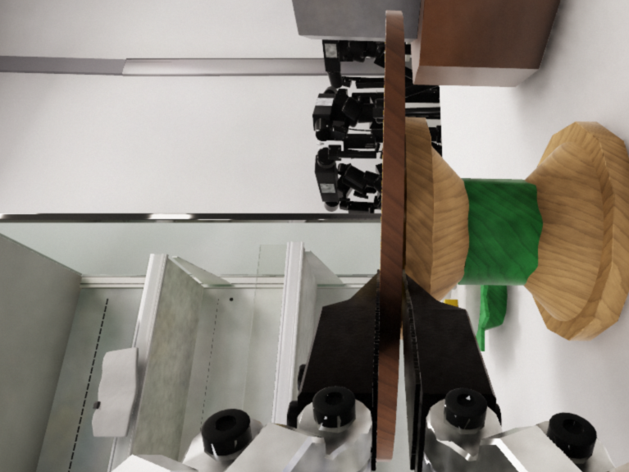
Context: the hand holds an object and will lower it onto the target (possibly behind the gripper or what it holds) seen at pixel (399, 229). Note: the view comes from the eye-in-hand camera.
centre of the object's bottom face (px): (393, 240)
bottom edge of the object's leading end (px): (388, 438)
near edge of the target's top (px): (405, 228)
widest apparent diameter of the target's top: 218 px
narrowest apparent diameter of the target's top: 11 px
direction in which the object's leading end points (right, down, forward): [1.00, 0.02, 0.03]
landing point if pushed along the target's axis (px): (402, 240)
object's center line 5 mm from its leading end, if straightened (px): (380, 239)

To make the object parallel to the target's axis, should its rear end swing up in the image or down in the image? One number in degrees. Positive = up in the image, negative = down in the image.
-0.5

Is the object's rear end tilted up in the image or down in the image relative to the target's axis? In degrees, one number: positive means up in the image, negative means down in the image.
0.5

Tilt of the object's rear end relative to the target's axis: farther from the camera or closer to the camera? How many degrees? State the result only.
0.2 degrees farther
